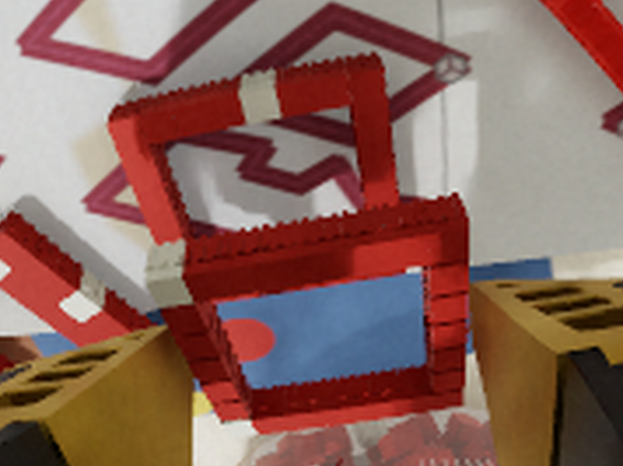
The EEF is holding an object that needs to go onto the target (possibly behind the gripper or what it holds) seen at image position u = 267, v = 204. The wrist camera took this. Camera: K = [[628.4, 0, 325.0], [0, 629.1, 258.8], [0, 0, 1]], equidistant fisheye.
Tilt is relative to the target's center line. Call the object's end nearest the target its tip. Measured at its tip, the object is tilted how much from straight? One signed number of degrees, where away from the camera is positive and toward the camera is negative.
-3.3°
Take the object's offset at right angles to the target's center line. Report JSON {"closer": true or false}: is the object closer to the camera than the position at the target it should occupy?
{"closer": false}
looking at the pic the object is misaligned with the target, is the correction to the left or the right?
to the left
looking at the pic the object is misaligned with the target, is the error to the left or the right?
to the right
